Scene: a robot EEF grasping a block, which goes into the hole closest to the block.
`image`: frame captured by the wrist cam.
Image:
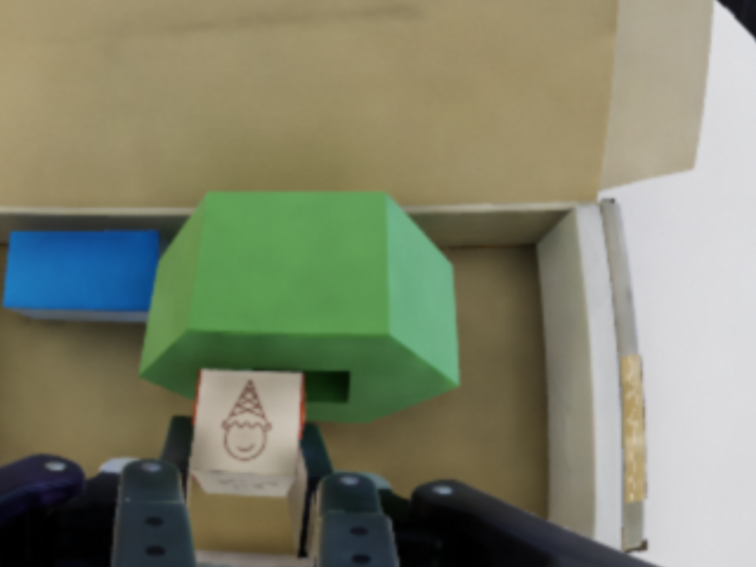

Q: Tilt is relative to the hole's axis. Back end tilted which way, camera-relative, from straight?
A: Toward the camera.
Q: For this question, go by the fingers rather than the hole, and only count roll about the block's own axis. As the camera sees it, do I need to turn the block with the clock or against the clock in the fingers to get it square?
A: with
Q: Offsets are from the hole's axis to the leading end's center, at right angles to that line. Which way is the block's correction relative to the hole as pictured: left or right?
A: Right
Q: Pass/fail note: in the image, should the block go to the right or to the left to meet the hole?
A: To the right
